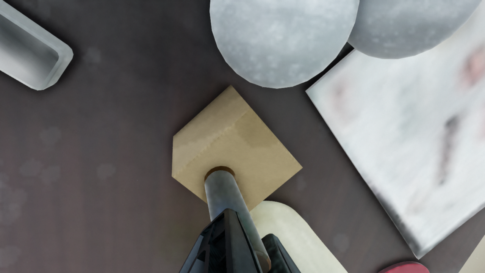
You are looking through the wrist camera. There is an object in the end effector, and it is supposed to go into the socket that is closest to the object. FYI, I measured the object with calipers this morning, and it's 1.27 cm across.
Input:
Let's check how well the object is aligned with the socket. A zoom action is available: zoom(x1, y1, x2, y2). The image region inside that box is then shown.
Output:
zoom(160, 140, 260, 240)
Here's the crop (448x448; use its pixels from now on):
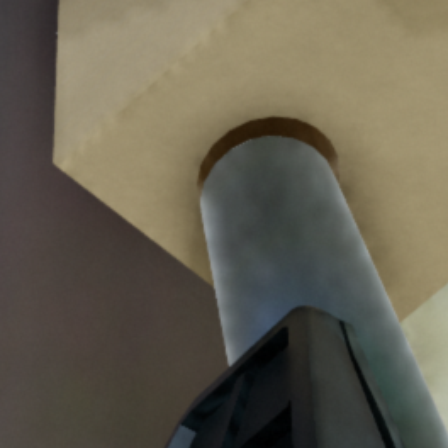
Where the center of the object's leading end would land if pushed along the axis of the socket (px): x=263, y=178
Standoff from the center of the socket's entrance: 2.9 mm
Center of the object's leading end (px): x=268, y=195
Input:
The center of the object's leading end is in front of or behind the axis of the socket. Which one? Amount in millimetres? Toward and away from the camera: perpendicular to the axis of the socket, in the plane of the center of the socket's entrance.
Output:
0.3 mm in front
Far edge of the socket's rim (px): x=284, y=235
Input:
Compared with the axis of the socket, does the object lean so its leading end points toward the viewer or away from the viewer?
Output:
Away
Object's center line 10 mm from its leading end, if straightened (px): x=285, y=261
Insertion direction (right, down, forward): [-0.23, -0.40, 0.89]
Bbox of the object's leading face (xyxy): [199, 132, 334, 256]
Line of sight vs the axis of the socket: 35°
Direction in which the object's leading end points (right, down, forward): [-0.22, -0.28, 0.93]
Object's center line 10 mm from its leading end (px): x=284, y=248
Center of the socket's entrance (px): x=269, y=179
